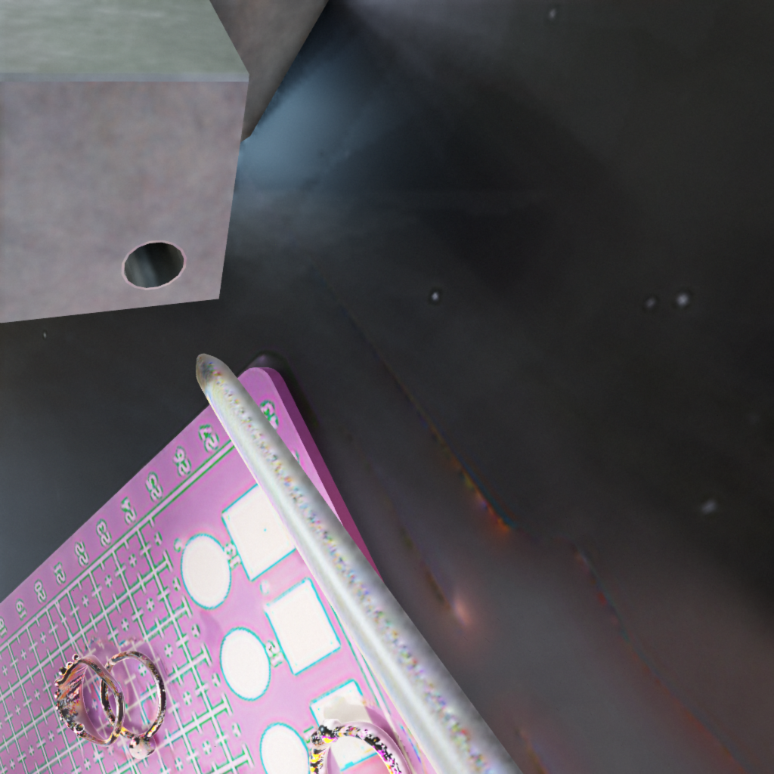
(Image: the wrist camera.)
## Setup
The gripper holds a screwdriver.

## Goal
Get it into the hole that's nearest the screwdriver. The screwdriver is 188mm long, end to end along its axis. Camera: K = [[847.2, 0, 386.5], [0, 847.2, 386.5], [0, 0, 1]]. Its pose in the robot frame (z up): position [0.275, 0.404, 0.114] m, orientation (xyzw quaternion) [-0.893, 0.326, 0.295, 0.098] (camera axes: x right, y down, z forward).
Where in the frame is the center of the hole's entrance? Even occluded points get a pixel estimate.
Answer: (153, 265)
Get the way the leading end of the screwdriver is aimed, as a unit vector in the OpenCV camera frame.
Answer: [-0.46, -0.51, 0.72]
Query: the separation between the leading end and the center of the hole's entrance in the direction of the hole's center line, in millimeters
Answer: 16.2 mm
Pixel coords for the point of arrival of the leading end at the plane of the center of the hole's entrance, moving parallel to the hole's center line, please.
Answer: (166, 261)
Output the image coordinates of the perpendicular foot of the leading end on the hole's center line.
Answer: (187, 362)
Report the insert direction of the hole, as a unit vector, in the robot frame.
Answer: [0.00, 0.98, -0.21]
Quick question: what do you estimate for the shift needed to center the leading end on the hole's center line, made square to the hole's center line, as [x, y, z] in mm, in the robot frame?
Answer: [-1.2, 0.2, 1.1]
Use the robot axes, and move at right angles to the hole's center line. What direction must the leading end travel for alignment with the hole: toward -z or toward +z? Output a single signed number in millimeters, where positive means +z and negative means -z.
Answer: 1.1
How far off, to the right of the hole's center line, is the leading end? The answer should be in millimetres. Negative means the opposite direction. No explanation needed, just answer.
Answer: 1.6
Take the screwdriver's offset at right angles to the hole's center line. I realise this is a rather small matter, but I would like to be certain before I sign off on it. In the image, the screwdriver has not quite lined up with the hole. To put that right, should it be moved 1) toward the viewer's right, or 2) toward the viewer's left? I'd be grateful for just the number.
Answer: 2
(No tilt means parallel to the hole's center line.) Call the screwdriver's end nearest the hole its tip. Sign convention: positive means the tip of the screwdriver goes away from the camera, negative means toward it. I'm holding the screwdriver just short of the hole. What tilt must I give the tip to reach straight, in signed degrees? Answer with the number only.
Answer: -17
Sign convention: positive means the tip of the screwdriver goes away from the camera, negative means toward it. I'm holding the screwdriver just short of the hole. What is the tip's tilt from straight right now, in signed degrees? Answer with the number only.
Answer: 17
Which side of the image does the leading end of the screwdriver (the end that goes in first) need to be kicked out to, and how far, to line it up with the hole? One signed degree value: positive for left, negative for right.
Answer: -6°
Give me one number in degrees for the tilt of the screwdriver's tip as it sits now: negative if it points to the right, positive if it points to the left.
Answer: +6°
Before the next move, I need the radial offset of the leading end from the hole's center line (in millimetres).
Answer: 1.6 mm
